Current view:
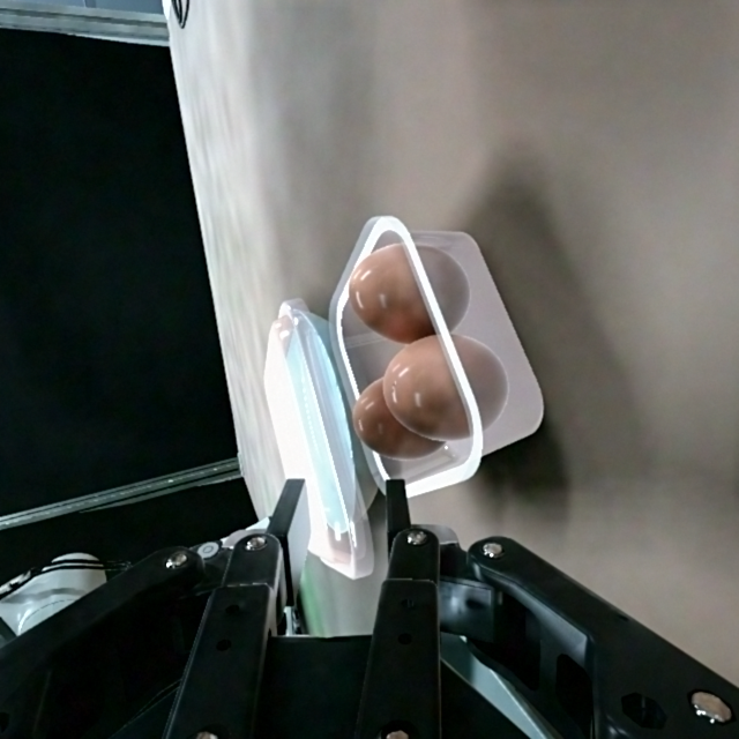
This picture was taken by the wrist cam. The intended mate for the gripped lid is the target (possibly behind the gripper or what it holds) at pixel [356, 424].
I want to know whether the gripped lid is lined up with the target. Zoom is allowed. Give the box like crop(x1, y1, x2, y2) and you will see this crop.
crop(70, 190, 530, 650)
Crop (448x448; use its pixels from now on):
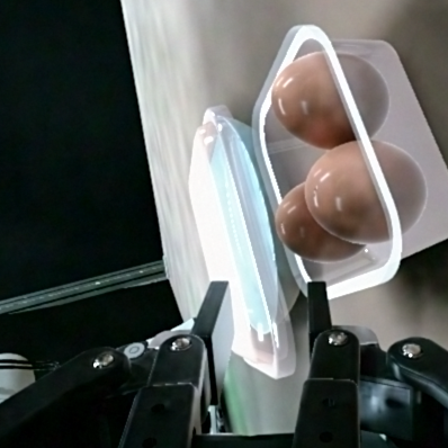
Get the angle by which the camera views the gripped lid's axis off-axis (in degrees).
80 degrees
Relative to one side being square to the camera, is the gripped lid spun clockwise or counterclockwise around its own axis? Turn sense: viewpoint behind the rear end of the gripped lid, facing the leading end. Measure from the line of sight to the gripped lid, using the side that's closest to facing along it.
counterclockwise
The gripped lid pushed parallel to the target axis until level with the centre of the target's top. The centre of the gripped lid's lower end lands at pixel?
[278, 234]
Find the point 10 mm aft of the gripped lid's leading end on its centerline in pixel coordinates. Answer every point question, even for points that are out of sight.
[218, 250]
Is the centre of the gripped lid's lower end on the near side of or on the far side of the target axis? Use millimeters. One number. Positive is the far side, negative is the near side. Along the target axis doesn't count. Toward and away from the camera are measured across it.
2.9
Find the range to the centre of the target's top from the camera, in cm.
19.8 cm
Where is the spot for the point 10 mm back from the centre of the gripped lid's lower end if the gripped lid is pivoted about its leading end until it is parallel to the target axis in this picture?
[218, 250]
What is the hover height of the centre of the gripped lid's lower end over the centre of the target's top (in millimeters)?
17.7 mm
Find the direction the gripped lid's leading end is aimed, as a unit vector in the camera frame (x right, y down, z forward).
[0.93, -0.20, 0.32]
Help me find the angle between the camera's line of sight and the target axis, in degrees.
71 degrees
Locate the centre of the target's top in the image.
[278, 228]
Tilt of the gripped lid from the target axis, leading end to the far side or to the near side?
near side
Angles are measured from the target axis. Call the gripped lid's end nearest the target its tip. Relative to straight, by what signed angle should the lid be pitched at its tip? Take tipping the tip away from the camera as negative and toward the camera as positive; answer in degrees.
-4°
